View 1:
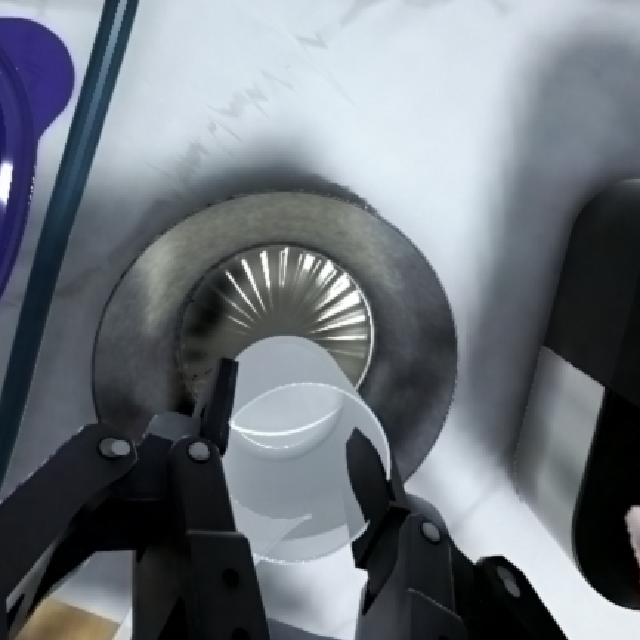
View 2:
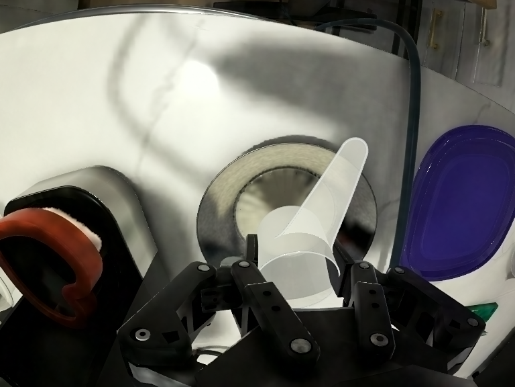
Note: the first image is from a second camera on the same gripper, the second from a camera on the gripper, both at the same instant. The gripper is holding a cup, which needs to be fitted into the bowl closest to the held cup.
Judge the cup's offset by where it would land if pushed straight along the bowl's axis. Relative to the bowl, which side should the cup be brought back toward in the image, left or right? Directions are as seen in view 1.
Right
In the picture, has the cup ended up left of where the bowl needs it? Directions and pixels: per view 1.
Yes
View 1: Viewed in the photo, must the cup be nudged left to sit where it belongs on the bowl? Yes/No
No
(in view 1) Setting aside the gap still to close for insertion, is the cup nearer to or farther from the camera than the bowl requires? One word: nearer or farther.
farther
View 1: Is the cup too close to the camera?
No.
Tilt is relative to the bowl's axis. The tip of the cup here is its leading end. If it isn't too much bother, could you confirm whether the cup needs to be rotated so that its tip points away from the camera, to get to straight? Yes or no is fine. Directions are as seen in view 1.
No
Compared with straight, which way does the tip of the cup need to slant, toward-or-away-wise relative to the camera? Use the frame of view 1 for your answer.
Toward the camera
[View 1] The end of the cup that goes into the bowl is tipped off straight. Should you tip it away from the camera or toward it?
toward
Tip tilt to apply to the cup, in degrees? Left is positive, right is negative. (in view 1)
-2°
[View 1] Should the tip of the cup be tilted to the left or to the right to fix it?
The tip should be tilted to the right.
